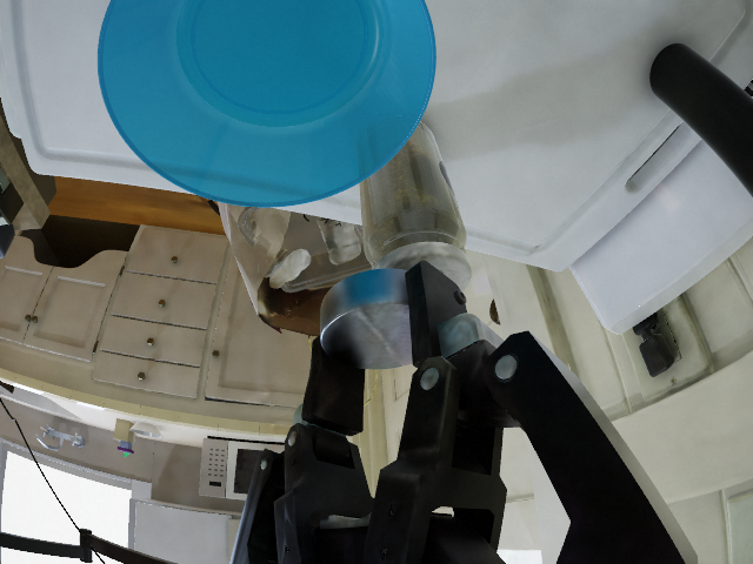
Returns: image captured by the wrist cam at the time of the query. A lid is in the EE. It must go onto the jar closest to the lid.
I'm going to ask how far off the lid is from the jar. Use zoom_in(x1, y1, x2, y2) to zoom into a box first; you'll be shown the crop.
zoom_in(200, 120, 550, 470)
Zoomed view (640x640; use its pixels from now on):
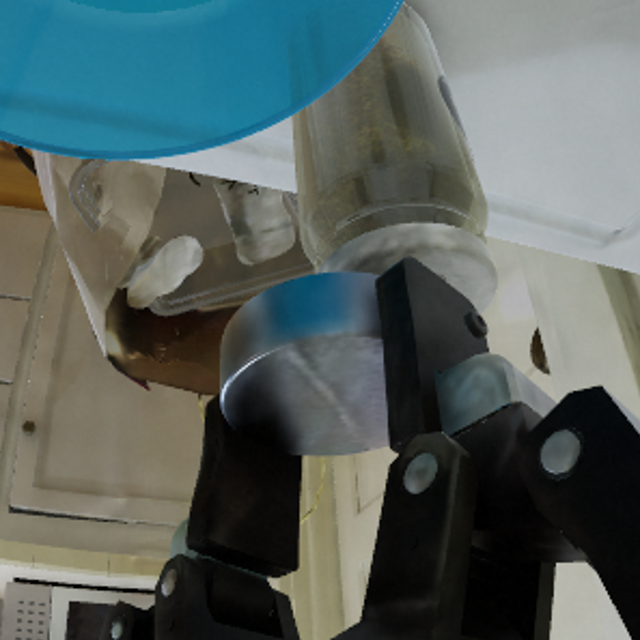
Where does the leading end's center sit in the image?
x=333, y=345
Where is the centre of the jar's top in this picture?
x=408, y=302
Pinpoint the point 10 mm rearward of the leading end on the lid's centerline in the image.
x=337, y=387
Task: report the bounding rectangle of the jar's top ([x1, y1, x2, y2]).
[316, 244, 499, 348]
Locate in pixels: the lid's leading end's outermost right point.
x=443, y=328
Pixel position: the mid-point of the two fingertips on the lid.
x=334, y=347
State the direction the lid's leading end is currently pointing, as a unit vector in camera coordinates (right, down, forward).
[-0.08, -0.76, 0.65]
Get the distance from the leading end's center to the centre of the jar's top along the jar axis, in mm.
7.9
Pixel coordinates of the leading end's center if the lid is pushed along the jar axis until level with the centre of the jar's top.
x=329, y=312
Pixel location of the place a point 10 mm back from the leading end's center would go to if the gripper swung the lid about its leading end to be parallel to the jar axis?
x=337, y=390
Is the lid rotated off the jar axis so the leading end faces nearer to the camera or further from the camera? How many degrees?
7 degrees further
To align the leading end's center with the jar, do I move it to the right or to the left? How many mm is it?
16.4 mm right
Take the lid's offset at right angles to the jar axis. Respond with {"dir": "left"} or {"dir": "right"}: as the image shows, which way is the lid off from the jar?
{"dir": "left"}
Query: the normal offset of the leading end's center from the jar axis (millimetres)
16.4
